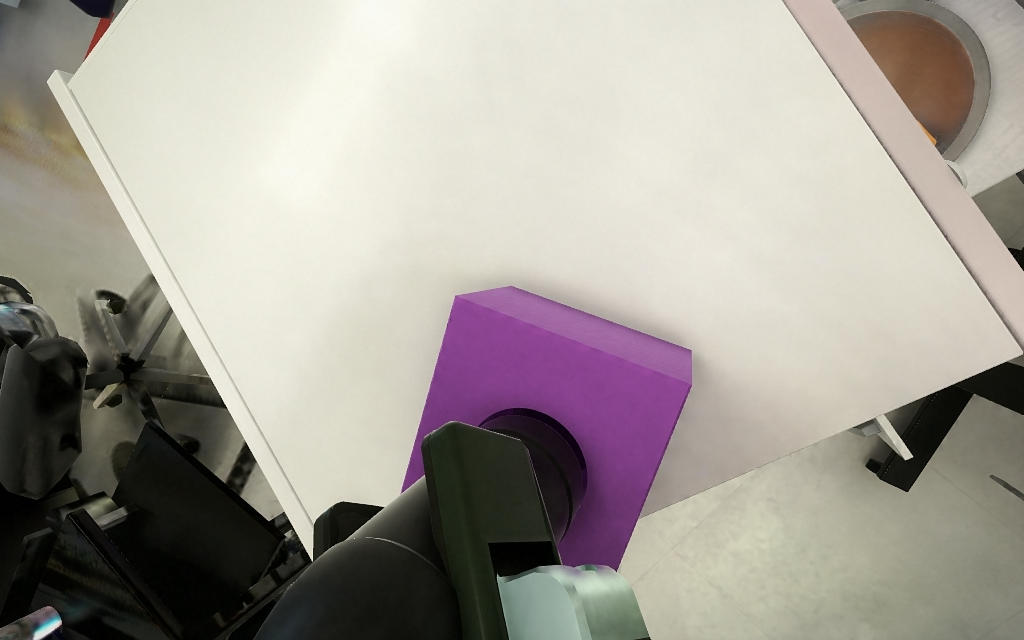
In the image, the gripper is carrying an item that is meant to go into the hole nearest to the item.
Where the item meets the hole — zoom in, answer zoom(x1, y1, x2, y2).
zoom(370, 330, 680, 640)
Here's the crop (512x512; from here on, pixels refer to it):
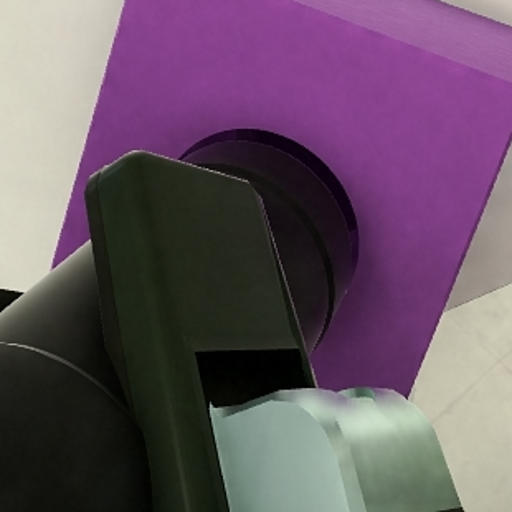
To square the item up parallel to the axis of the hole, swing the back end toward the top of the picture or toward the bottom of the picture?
Up
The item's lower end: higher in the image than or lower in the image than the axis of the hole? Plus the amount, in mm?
0 mm
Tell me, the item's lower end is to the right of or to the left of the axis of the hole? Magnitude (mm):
0 mm
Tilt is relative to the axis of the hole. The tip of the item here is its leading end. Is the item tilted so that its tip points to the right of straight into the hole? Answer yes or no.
yes
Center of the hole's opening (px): [254, 232]
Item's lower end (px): [253, 236]
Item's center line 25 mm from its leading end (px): [184, 321]
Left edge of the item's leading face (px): [161, 220]
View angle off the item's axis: 33°
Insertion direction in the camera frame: [0.33, -0.12, 0.94]
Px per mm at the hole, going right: 6.2
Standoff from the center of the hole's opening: 1 mm
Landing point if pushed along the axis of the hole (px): [255, 233]
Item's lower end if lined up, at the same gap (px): [252, 234]
